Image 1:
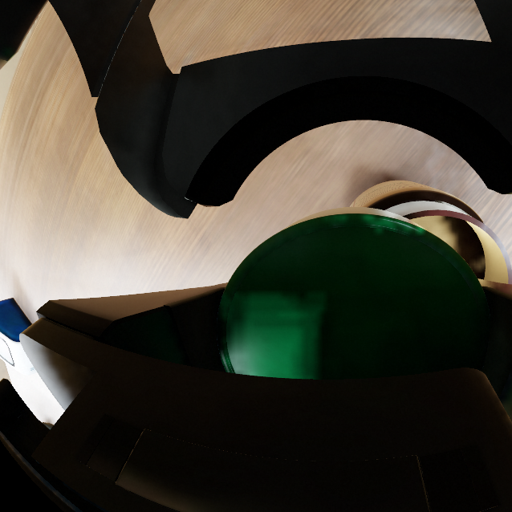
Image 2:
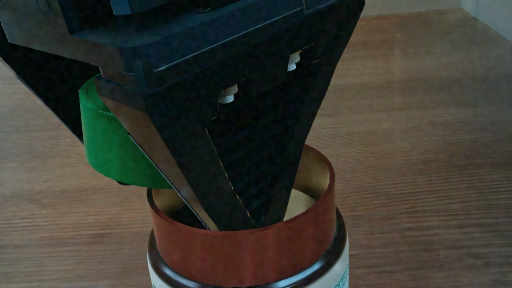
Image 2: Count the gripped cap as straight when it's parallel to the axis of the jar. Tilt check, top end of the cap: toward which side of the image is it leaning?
Right

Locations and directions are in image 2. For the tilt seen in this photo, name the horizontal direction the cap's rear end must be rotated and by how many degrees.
Left, 6°

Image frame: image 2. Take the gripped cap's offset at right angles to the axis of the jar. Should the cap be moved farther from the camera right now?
No

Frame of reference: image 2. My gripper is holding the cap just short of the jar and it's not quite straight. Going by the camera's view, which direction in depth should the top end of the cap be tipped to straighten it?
Toward the camera

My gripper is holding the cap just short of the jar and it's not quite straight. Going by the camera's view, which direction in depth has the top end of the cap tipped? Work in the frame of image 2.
Away from the camera

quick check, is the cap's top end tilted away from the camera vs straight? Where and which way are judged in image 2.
yes

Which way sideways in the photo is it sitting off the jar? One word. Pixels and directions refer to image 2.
left

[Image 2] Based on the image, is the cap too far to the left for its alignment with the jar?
Yes

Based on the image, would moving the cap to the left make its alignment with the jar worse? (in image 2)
Yes
